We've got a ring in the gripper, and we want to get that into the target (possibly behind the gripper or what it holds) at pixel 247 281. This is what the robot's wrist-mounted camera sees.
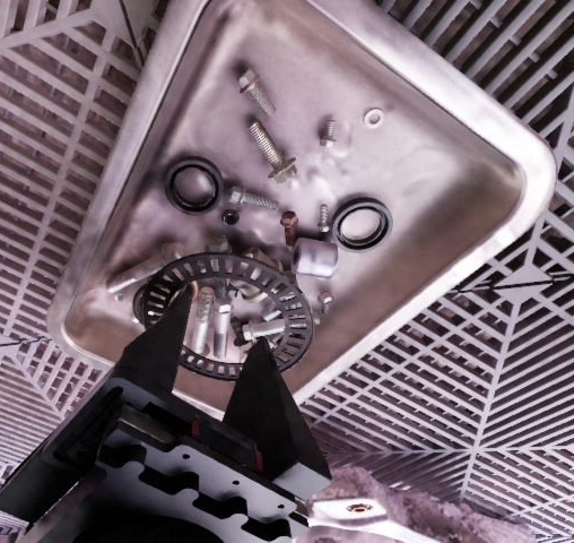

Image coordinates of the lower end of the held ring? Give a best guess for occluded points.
(224, 323)
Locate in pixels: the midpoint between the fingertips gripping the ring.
(214, 328)
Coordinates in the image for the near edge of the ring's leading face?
(228, 251)
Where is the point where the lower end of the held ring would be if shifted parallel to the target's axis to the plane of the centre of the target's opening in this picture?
(227, 296)
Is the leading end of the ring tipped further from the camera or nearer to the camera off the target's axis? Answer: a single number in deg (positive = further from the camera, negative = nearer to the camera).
-1
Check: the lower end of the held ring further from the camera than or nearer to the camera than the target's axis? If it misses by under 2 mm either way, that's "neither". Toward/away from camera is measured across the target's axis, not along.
Further
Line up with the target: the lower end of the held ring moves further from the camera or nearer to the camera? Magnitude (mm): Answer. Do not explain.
12 mm nearer
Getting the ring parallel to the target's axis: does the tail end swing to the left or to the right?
Right
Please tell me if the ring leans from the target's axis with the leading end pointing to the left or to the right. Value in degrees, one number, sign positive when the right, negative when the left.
4
